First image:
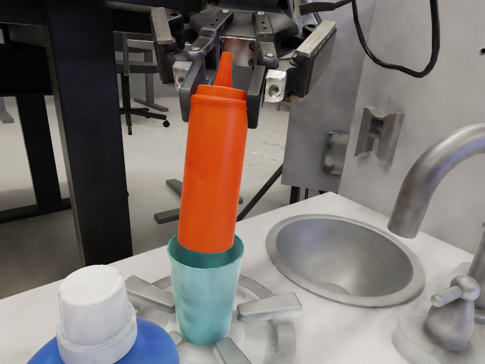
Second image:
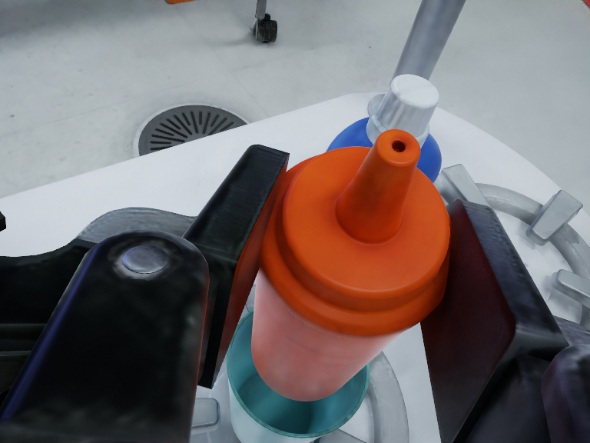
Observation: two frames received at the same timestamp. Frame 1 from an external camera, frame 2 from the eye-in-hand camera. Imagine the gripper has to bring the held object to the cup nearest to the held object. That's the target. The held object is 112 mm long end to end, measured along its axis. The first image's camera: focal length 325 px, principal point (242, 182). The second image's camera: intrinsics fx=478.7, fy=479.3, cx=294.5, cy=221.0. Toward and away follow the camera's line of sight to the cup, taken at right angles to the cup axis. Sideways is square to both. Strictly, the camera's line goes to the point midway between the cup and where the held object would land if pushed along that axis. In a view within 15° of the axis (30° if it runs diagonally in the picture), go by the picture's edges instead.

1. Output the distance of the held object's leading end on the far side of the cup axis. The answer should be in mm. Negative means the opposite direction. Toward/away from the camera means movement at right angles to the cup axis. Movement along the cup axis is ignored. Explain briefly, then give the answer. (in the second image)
The second image: lower end at (304, 345), cup at (299, 360)
The first image: lower end at (205, 241), cup at (206, 245)
Let g be the gap along the axis, d the offset away from the second image's camera, and s the offset to the right in the second image
s ≈ -0.8 mm
In the second image it looks 4.7 mm out along the axis: 0.38 g + 0.92 d + 0.01 s = 4.7
In the first image it looks 2.9 mm out along the axis: 0.83 g - 0.5 d + 0.24 s = 2.9
Solving: g = 5.5 mm, d = 2.9 mm
So: 2.9
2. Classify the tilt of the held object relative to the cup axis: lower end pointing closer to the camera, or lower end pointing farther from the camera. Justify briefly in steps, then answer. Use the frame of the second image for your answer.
If it were straight, the held object would be seen about 24° from end-on
It's seen about 14° from end-on
Its upper end leans 24 - 14 = 10° closer to the camera, so its lower end points farther from the camera
So: farther
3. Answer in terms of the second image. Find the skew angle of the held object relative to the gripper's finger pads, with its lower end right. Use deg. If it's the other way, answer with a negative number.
2
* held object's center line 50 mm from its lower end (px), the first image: (214, 162)
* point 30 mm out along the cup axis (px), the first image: (207, 203)
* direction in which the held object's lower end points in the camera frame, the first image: [-0.13, 0.97, 0.23]
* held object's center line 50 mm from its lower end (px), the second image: (327, 298)
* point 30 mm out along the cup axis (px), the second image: (318, 323)
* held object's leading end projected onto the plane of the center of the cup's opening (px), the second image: (301, 351)
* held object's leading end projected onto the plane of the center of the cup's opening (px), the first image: (205, 248)
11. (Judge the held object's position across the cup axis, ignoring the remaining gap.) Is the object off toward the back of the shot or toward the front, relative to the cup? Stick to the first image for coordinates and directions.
Toward the front
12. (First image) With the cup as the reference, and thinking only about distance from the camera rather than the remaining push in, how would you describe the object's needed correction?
Further from the camera
